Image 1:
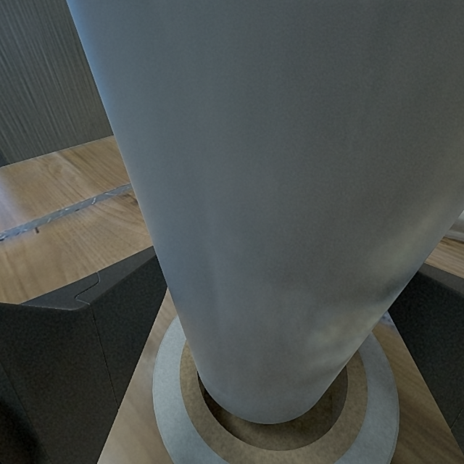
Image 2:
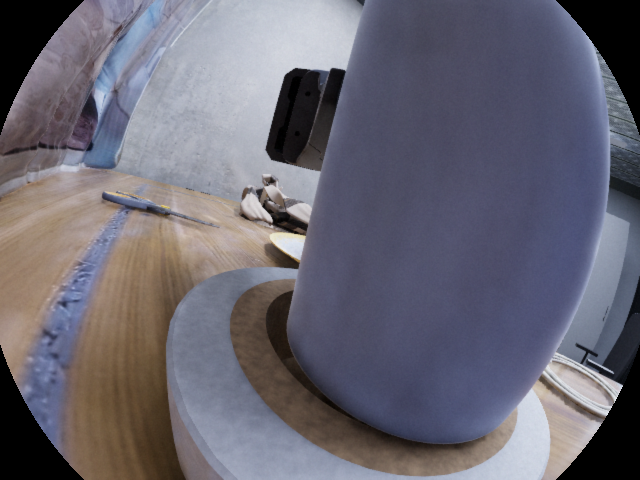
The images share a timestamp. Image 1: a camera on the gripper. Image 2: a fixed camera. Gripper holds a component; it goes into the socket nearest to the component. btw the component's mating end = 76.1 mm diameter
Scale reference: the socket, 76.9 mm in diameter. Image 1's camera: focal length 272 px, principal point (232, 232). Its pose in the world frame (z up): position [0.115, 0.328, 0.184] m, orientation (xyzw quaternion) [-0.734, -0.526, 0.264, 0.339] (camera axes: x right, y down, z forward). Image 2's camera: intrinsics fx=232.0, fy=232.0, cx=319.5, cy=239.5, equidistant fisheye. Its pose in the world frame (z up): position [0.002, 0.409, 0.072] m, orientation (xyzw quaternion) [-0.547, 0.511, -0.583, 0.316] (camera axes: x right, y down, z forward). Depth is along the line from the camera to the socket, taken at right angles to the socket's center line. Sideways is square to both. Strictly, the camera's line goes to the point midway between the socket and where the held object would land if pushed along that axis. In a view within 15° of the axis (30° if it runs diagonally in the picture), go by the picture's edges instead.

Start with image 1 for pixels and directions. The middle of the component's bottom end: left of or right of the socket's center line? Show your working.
Lower end at (261, 347), socket at (270, 359)
Gap along the axis ≈ 1.0 mm
Pushed straight in, it lands at (261, 348)
Its miss has a component of 9.8 px left
Scale that way ≈ 1.9 px/mm
Offset = 9.8 / 1.9 = 5.2 mm
So: Left
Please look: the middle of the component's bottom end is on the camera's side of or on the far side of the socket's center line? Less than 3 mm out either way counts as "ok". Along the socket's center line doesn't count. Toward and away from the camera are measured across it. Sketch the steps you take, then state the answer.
Image 1: lower end at (261, 347), socket at (270, 359)
Image 2: lower end at (406, 350), socket at (389, 340)
Let g be the gap along the axis, d the offset away from image 1's camera, and s the offset to the right in image 1
s ≈ -5.2 mm
In image 1 it looks 5.0 mm out along the axis: 0.44 g + 0.9 d + 0.03 s = 5.0
In image 2 it looks -0.7 mm out along the axis: 0.92 g - 0.39 d - 0.08 s = -0.7
Solving: g = 1.0 mm, d = 5.2 mm
So: Far side
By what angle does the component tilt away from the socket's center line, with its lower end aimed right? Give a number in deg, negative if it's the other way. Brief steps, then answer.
Lower end at (261, 347)
50 mm back along its center line: (268, 287)
If it were straight, that would be at (266, 287)
The difference has a component of 2.9 px right
At about 2.38 px/mm, that's 2.9 / 2.38 = 1.2 mm
Its top leans asin(1.2 / 50) = 1° that way, so its lower end points left
So: -1
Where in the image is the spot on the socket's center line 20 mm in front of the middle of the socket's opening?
(272, 339)
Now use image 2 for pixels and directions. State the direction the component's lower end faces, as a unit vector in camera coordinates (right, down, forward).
[-0.29, 0.95, 0.12]
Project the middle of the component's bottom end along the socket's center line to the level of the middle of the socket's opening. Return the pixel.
(404, 352)
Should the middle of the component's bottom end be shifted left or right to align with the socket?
Left
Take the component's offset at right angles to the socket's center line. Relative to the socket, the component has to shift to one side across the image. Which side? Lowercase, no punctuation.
left
